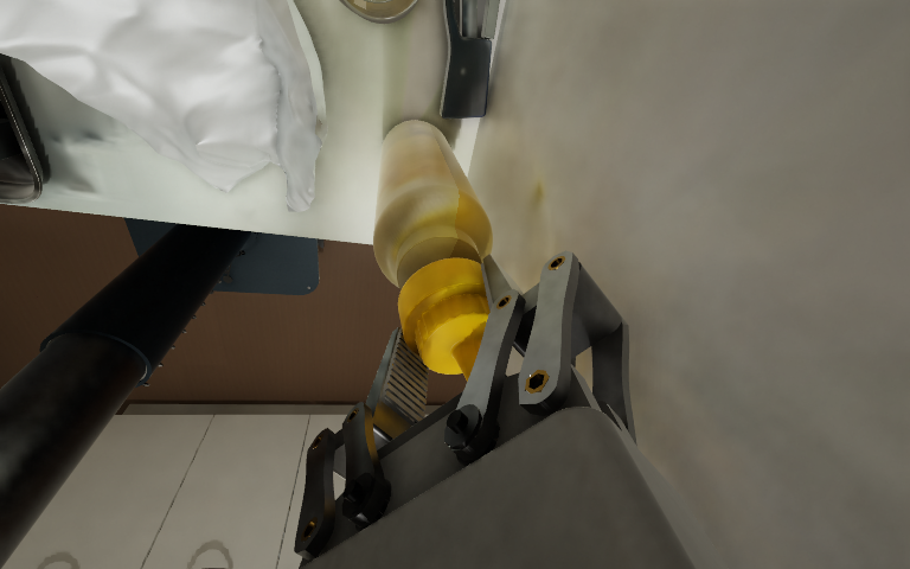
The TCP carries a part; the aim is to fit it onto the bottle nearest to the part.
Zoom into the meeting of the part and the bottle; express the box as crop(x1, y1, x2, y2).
crop(300, 170, 550, 420)
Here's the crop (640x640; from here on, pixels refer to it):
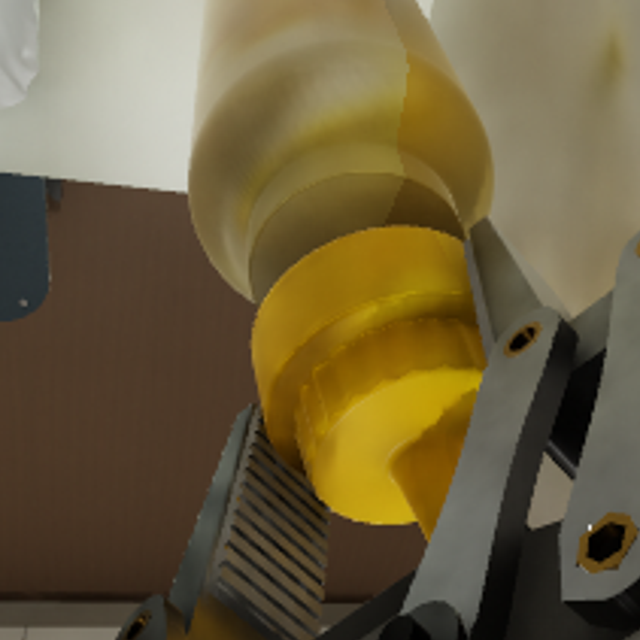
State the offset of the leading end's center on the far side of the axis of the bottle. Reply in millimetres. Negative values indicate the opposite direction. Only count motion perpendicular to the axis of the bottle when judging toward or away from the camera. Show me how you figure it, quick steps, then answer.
Leading end at [379, 331], bottle at [360, 271]
Gap along the axis ≈ 17.6 mm
Pushed straight on, it lands at [369, 283]
Its miss has a component of 13.9 px further from the camera
Scale that way ≈ 3.67 px/mm
Offset = 13.9 / 3.67 = 3.8 mm
Answer: +3.8
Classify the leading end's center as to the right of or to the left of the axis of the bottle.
right
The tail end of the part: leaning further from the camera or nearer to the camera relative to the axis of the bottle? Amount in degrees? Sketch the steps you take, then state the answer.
Leading end at [379, 331]
30 mm back along its center line: [418, 436]
If it were straight, that would be at [399, 430]
The difference has a component of 10.4 px further from the camera
At about 3.9 px/mm, that's 10.4 / 3.9 = 2.7 mm
Its tail end leans asin(2.7 / 30) = 5° that way, so its leading end points nearer to the camera
Answer: 5° further
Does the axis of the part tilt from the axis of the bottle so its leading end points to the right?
no
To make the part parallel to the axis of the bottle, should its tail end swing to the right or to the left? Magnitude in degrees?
6° left
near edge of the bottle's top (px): [340, 173]
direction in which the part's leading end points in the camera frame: [-0.25, -0.62, 0.74]
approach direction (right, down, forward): [-0.14, -0.57, 0.81]
